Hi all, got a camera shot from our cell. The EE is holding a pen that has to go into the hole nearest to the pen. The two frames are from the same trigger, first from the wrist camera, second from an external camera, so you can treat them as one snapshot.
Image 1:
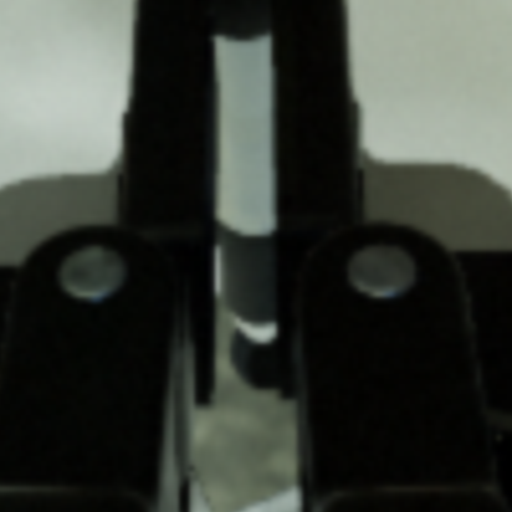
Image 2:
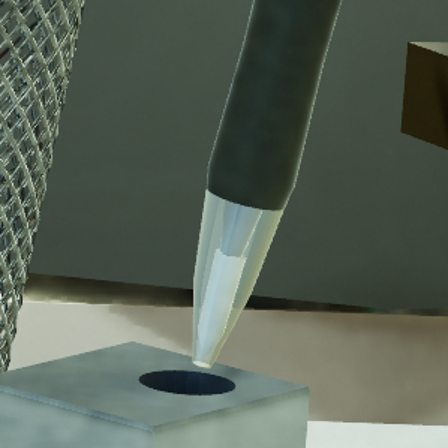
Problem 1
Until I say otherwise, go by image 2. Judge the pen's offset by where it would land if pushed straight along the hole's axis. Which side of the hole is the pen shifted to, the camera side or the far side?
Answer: The far side, 1.8 mm.

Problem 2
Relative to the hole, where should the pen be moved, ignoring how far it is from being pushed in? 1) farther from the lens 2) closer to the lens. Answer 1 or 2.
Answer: 2

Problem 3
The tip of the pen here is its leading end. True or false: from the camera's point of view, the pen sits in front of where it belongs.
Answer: False

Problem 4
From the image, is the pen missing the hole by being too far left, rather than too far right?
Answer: No

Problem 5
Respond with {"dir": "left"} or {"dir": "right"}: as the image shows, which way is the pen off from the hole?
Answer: {"dir": "right"}

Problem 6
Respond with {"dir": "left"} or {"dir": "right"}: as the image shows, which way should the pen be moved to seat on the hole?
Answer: {"dir": "left"}

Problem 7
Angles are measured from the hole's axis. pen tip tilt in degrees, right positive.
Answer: -10
